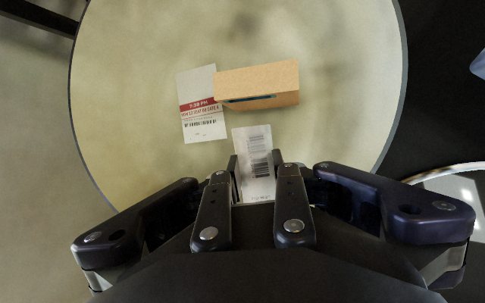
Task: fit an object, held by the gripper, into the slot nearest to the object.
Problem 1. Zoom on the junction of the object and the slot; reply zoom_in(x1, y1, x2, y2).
zoom_in(120, 20, 320, 220)
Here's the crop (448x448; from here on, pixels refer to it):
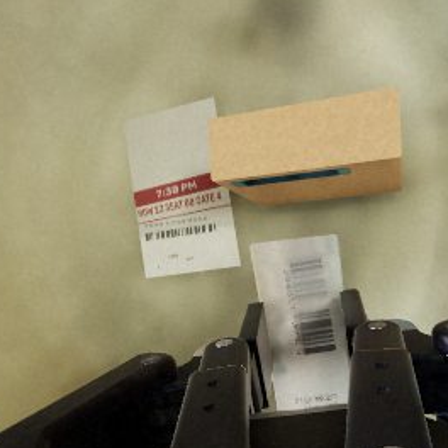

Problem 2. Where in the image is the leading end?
(292, 238)

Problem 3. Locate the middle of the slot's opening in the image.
(289, 178)

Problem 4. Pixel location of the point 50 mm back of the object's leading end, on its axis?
(309, 377)

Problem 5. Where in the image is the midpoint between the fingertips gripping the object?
(305, 323)

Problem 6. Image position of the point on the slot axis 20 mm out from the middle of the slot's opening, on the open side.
(292, 232)

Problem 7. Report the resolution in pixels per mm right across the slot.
2.7

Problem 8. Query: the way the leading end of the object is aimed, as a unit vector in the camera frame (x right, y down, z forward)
[-0.13, -0.98, -0.12]

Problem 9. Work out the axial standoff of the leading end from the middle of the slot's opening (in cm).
2.3 cm

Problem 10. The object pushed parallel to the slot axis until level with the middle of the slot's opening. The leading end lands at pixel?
(289, 171)

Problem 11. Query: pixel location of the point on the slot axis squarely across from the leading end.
(292, 240)

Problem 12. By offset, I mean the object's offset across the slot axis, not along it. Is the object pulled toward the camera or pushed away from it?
pulled

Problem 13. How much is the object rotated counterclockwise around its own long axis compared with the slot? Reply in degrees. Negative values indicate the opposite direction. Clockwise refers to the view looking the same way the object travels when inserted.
-10

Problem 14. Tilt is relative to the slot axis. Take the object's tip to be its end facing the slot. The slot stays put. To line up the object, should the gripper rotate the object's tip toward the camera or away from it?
Rotate the tip 6° away from the camera.

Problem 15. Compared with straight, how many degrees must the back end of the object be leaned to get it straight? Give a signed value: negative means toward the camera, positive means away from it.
-6°

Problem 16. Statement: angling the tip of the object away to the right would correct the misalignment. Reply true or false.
true

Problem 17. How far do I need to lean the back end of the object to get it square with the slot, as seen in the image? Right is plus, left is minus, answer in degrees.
-4°
